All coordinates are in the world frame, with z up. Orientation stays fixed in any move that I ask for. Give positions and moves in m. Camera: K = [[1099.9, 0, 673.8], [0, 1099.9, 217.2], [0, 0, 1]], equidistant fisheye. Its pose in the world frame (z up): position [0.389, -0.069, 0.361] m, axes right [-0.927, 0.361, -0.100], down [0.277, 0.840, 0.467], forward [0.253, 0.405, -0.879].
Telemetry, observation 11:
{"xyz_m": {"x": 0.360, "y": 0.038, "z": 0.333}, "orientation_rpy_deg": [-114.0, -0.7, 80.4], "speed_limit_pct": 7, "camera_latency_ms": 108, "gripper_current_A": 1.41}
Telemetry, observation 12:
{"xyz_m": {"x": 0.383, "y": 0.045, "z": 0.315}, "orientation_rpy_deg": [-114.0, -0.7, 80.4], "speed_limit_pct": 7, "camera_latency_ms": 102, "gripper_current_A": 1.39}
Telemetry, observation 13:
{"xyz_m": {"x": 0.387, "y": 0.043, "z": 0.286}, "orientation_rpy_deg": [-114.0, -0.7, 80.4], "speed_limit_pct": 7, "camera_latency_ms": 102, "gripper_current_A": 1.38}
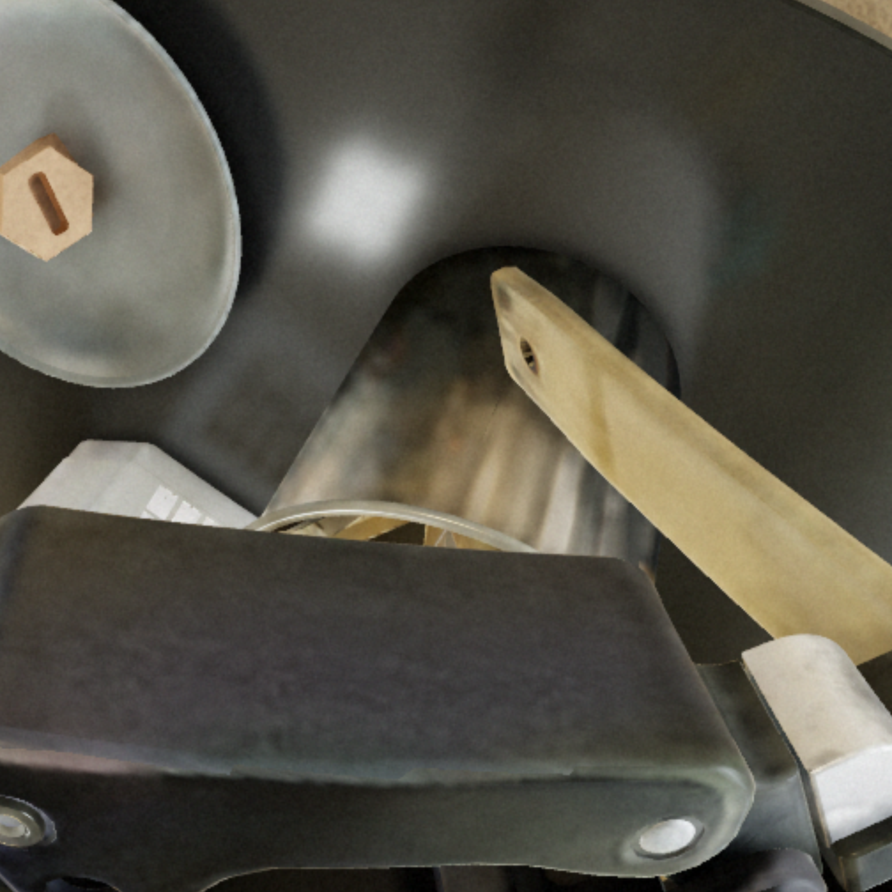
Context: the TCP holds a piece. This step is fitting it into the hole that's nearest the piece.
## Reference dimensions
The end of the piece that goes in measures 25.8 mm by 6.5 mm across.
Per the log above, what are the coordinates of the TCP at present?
{"x": 0.387, "y": 0.043, "z": 0.286}
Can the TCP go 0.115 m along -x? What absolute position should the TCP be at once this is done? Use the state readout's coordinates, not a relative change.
{"x": 0.272, "y": 0.043, "z": 0.286}
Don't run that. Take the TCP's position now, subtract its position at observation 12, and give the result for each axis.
{"x": 0.004, "y": -0.002, "z": -0.029}
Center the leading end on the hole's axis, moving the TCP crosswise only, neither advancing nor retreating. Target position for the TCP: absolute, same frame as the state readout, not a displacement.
{"x": 0.387, "y": 0.044, "z": 0.286}
